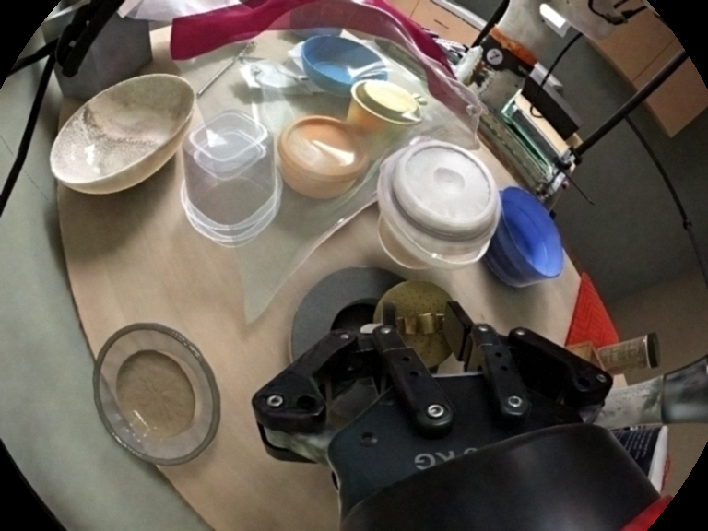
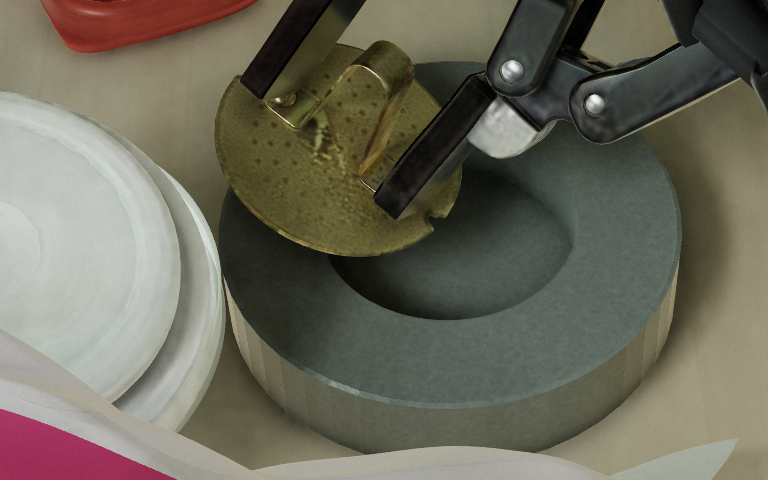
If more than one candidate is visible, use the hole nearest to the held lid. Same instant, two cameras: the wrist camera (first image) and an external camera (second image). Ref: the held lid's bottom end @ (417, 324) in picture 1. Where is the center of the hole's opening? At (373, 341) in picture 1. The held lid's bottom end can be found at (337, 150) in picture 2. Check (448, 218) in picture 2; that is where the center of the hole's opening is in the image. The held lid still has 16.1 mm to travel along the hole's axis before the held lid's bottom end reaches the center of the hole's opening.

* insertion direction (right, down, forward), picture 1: [-0.30, 0.37, 0.88]

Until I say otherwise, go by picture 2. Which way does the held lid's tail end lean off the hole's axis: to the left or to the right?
right

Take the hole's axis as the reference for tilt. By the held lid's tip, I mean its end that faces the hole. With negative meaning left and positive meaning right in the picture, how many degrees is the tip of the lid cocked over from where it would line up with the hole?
-18.7°

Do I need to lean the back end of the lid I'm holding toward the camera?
No.

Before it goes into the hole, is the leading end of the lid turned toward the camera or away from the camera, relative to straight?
away
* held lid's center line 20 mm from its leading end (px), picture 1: (424, 321)

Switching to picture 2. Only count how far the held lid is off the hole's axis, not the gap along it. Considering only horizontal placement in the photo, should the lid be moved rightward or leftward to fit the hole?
It should be moved rightward.
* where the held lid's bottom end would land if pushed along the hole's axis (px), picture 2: (342, 197)
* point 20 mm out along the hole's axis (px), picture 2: (446, 159)
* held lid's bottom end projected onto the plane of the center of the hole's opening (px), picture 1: (406, 329)

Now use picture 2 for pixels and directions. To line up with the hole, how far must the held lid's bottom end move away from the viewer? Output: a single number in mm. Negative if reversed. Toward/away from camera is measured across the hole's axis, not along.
-9

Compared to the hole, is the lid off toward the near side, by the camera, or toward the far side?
Toward the far side, 9 mm.
